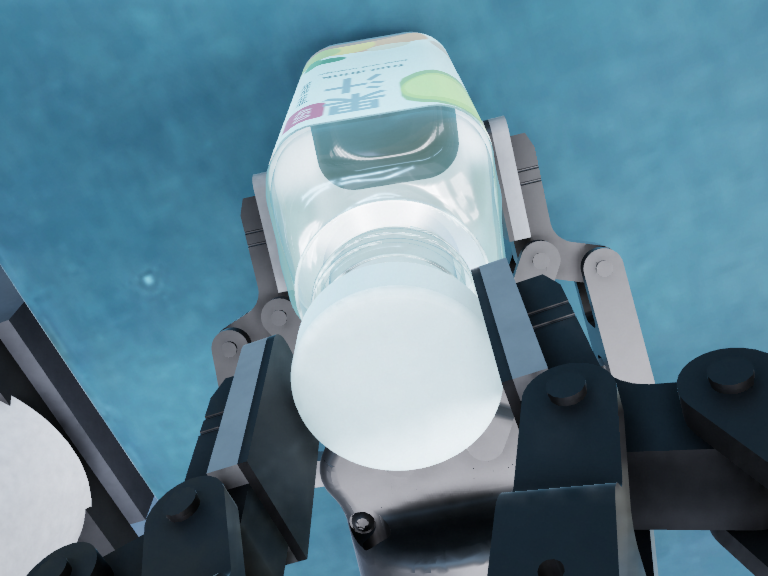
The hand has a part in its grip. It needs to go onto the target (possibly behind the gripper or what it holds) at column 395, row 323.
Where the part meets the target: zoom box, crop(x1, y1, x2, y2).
crop(250, 180, 610, 540)
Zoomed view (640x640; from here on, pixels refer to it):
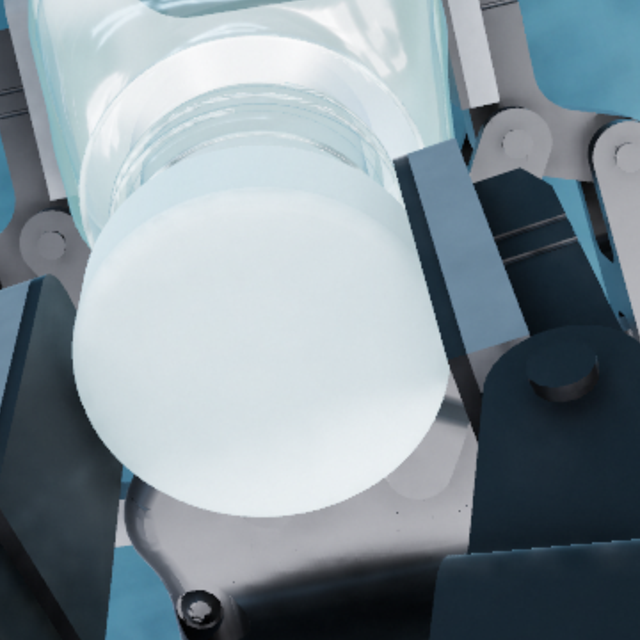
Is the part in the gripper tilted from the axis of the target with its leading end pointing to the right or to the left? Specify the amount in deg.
Right, 1°
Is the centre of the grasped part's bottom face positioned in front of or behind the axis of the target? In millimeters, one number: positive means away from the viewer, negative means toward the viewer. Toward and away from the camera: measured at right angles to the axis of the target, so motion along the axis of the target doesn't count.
0
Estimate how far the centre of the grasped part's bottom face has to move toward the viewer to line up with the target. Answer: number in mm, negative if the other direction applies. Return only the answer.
0
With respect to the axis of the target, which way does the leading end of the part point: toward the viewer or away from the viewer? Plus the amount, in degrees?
Away, 4°
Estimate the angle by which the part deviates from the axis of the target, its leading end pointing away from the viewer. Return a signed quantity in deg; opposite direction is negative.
4
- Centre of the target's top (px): [258, 255]
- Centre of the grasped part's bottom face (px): [261, 310]
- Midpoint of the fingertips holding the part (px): [251, 315]
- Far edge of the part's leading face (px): [268, 459]
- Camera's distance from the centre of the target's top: 15.4 cm
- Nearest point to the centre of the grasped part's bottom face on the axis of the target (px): [261, 309]
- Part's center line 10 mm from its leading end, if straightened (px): [263, 364]
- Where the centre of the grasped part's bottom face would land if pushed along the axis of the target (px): [258, 257]
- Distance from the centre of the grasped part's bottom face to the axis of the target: 0 mm
